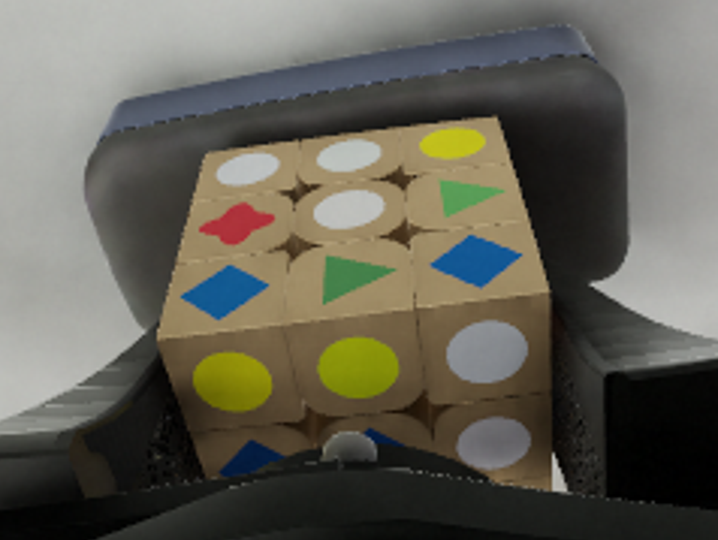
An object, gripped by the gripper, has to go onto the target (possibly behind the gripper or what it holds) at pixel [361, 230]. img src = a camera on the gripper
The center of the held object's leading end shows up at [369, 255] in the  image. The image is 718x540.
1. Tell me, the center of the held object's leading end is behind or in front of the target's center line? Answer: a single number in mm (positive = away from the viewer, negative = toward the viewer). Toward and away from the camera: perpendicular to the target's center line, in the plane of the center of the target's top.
+2
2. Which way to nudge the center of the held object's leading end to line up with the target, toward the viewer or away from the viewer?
toward
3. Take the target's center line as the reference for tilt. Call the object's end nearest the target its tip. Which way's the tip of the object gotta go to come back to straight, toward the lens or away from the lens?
Toward
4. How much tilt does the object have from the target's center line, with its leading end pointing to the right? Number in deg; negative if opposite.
+1
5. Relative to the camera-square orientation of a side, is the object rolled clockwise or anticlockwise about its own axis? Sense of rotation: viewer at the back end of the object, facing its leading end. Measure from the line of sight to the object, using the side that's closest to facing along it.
anticlockwise
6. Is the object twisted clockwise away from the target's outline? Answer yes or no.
Yes
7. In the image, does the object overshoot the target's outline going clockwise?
Yes.
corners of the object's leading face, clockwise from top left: [204, 151], [497, 115], [511, 344], [262, 372]
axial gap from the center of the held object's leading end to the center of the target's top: 6 mm
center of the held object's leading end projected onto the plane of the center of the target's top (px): [368, 238]
